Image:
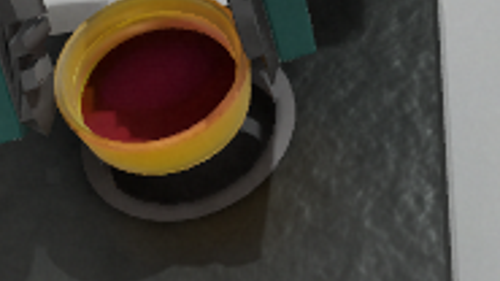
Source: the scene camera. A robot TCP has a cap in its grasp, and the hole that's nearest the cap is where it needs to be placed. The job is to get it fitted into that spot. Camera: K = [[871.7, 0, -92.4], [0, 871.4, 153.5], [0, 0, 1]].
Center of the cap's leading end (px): (161, 103)
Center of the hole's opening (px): (181, 125)
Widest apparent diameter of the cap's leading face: 175 px
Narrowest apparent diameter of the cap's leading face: 139 px
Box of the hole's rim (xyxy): [97, 52, 274, 204]
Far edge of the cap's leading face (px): (128, 45)
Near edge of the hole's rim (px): (221, 190)
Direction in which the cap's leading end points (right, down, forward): [0.44, 0.47, 0.76]
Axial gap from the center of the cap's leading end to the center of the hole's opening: 0.0098 m
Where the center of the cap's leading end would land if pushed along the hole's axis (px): (182, 137)

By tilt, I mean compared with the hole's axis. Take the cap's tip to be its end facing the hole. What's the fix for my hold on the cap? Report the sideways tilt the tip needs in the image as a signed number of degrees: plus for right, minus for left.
5°

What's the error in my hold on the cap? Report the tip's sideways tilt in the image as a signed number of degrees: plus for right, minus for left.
-5°

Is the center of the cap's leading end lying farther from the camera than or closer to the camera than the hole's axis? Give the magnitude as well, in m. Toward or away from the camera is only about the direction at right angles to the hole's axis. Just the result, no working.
0.0021 m closer

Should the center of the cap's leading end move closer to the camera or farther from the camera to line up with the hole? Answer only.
Farther
